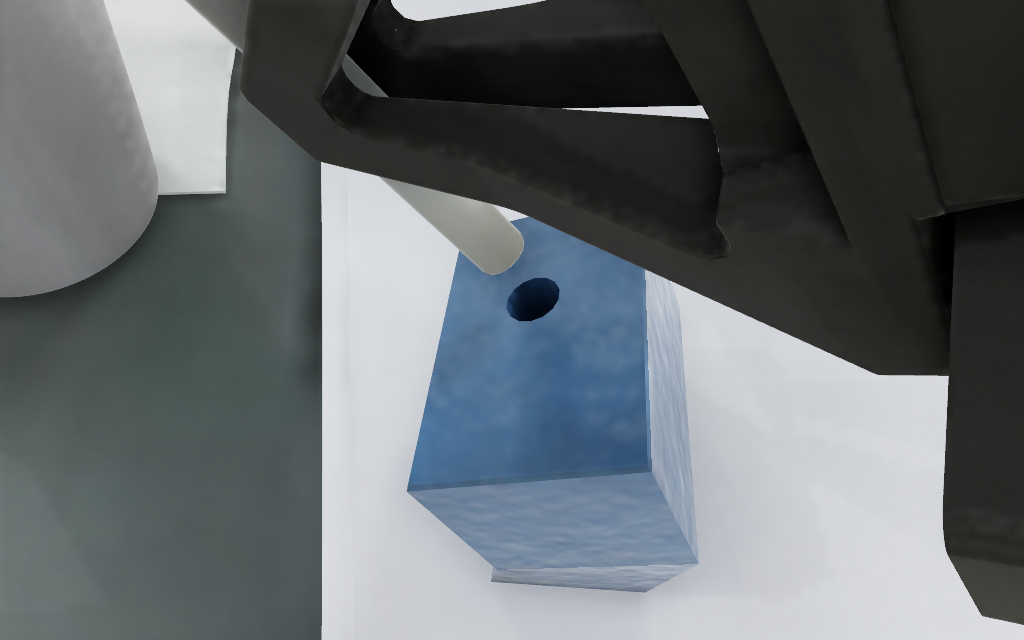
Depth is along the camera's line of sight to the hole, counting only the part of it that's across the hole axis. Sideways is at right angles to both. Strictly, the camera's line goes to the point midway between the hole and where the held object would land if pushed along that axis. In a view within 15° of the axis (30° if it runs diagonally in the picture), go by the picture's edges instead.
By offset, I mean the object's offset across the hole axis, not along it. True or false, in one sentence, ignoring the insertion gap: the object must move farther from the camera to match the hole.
False, it must not move farther from the camera.

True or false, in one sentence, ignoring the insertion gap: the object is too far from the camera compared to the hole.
True, it is too far from the camera.

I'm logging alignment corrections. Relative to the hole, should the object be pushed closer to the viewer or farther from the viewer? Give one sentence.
It should be pushed closer to the viewer.

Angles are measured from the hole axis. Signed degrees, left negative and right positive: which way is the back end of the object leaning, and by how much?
-14°

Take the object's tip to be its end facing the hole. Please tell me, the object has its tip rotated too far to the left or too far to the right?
Too far to the right.
